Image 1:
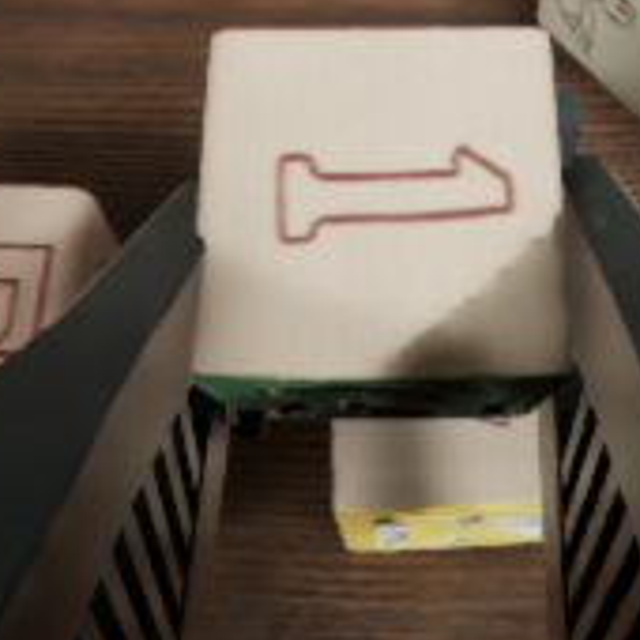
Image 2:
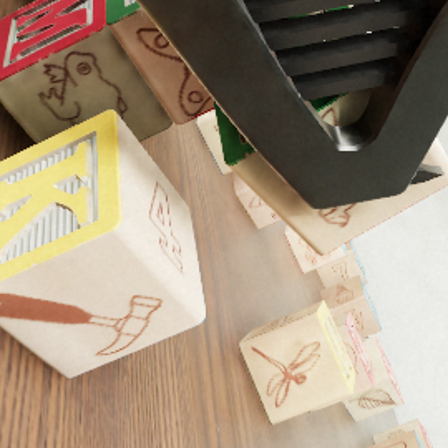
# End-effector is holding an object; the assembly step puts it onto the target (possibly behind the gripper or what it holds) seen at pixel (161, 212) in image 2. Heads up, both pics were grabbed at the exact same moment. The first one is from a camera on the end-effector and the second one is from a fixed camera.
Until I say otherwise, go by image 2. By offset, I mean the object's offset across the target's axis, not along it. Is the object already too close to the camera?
No
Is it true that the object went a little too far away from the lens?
Yes
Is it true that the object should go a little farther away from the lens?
No
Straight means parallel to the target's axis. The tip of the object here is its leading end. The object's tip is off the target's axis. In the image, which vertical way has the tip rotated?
Down
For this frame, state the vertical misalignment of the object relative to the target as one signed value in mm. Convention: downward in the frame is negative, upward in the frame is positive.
+0.8 mm
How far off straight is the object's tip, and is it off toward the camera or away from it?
8°, away from the camera
